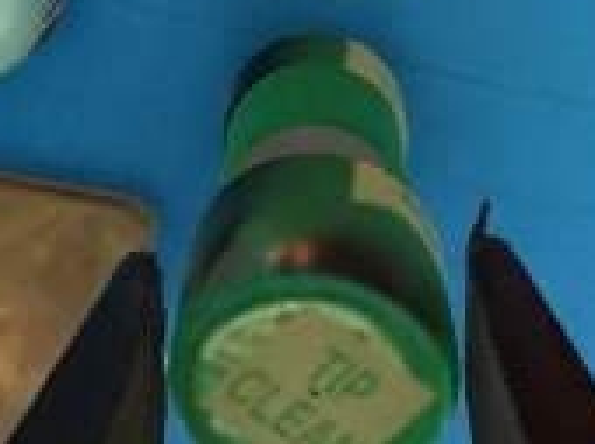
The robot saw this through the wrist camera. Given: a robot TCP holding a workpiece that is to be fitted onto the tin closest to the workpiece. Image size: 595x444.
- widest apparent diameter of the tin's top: 193 px
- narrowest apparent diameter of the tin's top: 171 px
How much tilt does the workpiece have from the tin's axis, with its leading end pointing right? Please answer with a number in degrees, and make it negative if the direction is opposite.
0.3
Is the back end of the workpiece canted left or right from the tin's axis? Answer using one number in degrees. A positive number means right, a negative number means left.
-0.3
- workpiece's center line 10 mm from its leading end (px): (314, 335)
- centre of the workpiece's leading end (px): (315, 267)
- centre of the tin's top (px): (314, 203)
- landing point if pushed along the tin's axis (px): (316, 183)
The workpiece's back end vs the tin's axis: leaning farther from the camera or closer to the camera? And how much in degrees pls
1.3° closer
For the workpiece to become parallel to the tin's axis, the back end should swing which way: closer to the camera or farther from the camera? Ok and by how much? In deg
1.3° farther
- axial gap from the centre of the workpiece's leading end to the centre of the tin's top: 15.3 mm
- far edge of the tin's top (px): (313, 288)
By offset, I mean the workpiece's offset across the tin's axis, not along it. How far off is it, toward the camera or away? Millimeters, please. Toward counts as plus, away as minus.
+3.2 mm
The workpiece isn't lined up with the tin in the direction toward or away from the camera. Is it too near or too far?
Too near
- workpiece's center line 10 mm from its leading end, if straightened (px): (315, 337)
